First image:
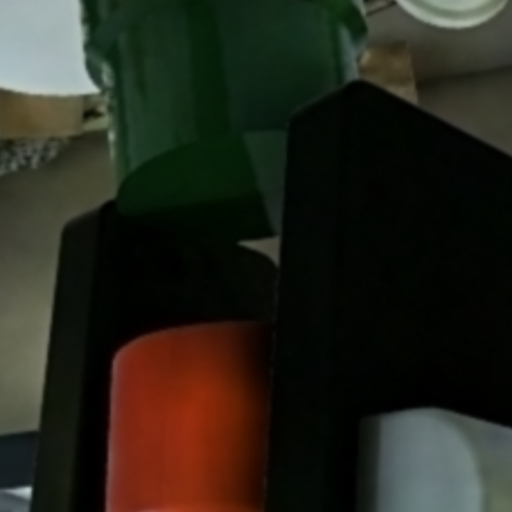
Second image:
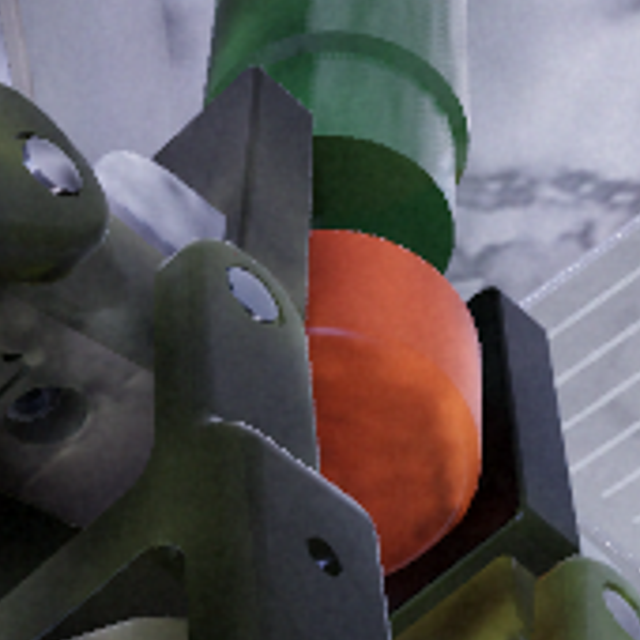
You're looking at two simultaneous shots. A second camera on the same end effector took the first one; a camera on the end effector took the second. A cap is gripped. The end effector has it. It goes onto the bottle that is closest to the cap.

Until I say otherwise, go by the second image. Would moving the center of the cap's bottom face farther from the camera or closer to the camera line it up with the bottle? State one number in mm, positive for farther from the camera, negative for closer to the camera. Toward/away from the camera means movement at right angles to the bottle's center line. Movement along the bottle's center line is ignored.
-0.1
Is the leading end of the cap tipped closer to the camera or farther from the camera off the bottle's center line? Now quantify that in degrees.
8° farther
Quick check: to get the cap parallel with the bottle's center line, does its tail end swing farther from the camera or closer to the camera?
Farther
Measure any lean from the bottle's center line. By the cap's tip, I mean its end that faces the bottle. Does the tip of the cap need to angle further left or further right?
Further left
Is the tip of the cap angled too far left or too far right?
Too far right
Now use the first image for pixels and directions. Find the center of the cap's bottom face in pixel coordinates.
x=268, y=366
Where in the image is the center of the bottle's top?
x=245, y=192
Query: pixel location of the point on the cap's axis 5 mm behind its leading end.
x=266, y=423
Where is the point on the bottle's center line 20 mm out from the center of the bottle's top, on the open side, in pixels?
x=272, y=409
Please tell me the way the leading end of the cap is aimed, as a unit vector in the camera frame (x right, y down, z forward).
[0.02, -0.96, 0.27]
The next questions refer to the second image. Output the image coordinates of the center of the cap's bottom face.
x=327, y=358
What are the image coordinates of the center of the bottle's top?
x=328, y=236
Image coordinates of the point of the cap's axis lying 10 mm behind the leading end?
x=320, y=427
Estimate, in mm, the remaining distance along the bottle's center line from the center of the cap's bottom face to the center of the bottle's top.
16.3 mm
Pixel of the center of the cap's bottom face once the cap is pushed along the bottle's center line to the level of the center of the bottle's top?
x=332, y=237
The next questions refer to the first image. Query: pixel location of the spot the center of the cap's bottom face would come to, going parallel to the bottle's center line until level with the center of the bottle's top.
x=246, y=190
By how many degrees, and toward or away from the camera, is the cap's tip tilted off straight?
2 degrees, toward the camera.
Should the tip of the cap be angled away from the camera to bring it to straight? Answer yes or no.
yes
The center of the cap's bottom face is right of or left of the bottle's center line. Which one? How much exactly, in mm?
0.1 mm right
